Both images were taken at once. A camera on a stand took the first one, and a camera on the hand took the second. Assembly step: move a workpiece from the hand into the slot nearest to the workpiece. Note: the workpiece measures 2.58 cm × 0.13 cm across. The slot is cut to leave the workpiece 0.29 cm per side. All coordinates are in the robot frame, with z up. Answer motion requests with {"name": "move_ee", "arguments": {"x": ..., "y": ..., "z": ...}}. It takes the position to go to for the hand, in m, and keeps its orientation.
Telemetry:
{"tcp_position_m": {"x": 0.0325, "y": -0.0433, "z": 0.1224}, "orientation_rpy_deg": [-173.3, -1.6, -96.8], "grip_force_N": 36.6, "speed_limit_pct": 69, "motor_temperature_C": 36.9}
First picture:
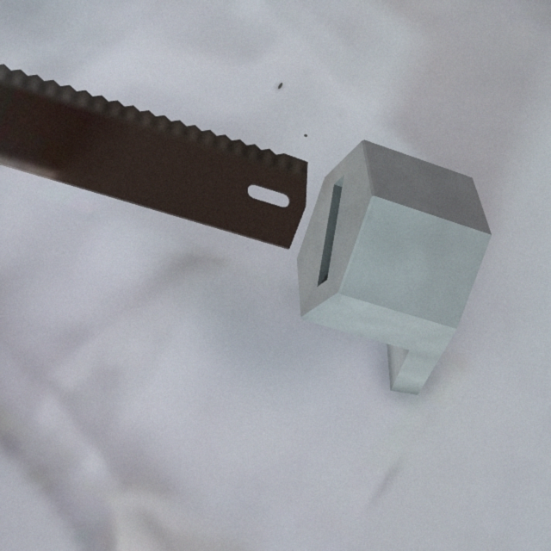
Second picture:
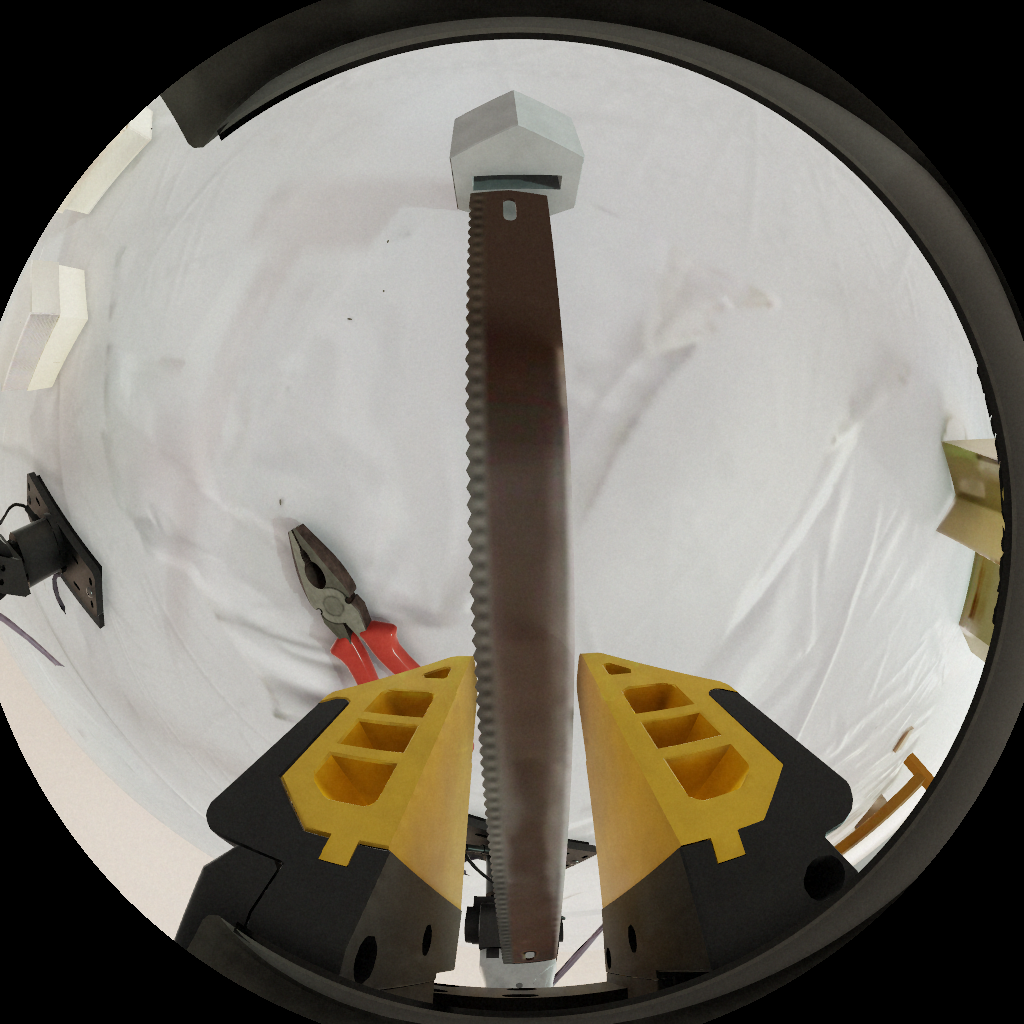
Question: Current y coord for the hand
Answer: -0.0433 m
